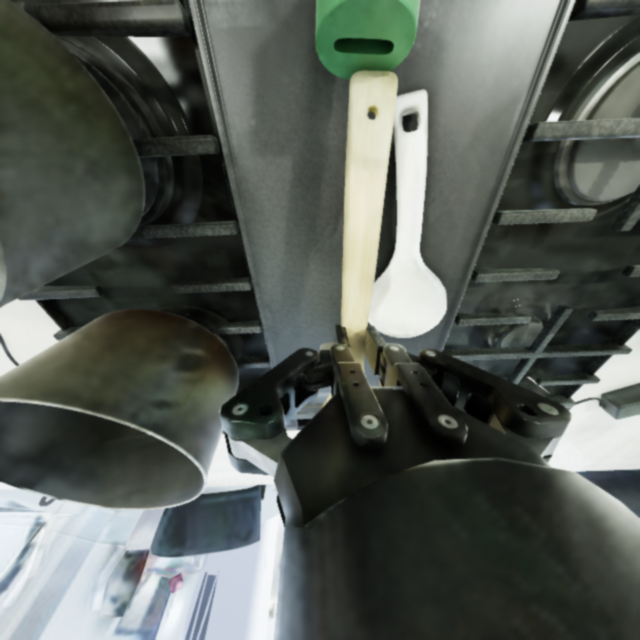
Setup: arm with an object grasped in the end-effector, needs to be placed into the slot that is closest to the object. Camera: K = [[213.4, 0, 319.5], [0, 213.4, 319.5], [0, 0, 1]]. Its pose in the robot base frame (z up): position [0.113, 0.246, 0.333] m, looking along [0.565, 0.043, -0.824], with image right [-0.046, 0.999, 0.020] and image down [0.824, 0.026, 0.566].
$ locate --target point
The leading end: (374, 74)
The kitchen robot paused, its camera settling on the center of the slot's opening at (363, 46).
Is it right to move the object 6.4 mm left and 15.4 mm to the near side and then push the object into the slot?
Yes. It's already straight, so go ahead.
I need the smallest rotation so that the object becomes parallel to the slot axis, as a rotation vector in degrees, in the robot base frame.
[0, 1, -1]
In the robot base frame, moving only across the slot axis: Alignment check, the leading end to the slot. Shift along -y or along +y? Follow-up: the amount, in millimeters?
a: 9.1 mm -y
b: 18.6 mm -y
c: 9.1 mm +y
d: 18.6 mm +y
a
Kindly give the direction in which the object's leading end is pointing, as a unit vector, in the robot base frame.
[-0.96, -0.03, -0.28]
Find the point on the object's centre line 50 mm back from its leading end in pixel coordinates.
(367, 181)
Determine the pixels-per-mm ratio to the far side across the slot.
1.8
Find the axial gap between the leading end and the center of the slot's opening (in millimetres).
1.8 mm
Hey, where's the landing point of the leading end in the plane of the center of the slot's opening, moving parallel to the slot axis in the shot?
(374, 70)
